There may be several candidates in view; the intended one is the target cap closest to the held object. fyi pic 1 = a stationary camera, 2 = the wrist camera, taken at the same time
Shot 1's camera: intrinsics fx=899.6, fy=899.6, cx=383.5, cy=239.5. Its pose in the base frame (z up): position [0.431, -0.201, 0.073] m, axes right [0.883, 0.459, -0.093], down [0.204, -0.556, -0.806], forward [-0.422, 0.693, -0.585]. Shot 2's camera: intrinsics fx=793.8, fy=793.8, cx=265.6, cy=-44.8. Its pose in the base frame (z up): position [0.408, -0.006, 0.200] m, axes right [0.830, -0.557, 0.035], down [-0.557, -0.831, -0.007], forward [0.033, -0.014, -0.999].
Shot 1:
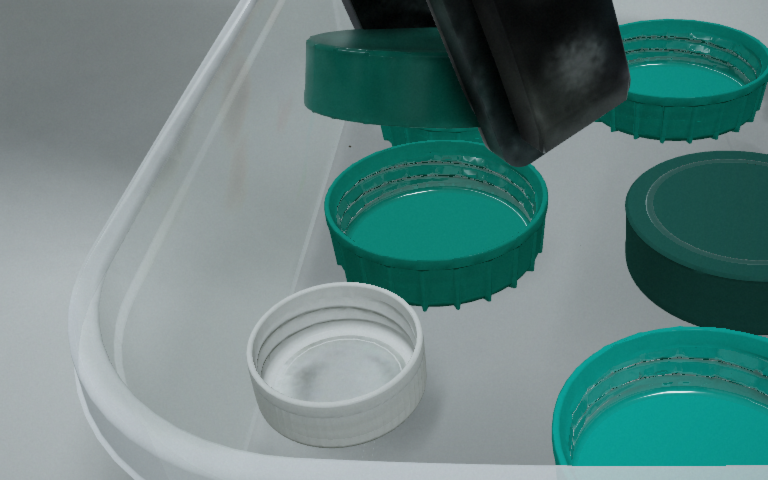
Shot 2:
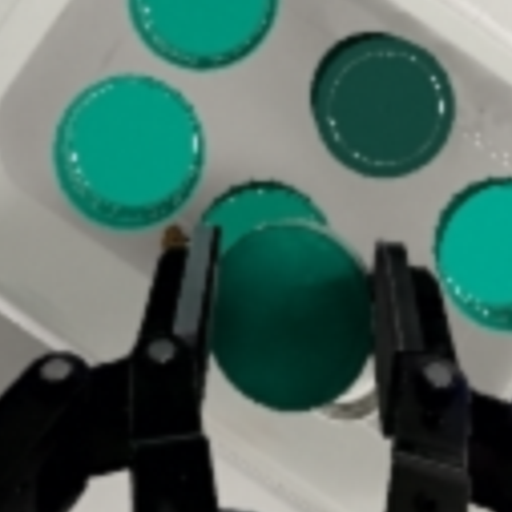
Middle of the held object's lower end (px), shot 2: (294, 308)
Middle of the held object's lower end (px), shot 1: (433, 103)
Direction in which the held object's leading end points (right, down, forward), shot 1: [-0.01, 0.95, 0.31]
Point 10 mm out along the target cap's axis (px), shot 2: (263, 275)
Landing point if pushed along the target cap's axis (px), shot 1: (440, 216)
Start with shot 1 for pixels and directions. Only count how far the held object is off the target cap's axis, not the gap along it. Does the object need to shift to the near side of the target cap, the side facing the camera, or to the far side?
far
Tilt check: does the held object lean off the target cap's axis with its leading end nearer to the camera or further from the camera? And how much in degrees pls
Nearer, 18°
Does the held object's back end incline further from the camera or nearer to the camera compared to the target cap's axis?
Further
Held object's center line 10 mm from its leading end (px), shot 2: (288, 315)
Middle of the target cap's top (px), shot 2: (262, 261)
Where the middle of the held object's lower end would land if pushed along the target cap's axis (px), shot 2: (288, 272)
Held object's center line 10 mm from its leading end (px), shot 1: (434, 41)
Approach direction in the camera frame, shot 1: [0.09, 0.81, 0.58]
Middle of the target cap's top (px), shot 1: (434, 193)
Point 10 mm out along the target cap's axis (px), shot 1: (431, 146)
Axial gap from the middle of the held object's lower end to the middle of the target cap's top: 22.3 mm
